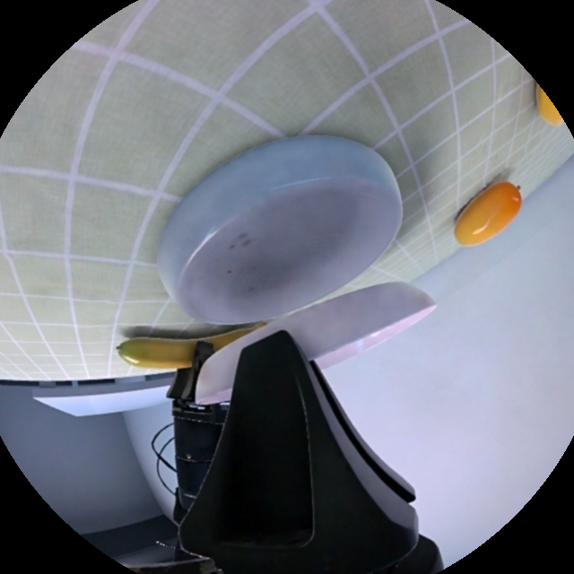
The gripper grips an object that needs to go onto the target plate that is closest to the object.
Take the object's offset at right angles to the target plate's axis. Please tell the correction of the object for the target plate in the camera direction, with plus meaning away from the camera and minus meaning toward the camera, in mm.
-27.0 mm

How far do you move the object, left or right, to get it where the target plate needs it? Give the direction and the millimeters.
11.7 mm right

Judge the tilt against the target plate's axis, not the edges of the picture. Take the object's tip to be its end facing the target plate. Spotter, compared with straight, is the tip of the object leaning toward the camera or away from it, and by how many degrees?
Away from the camera, 4°
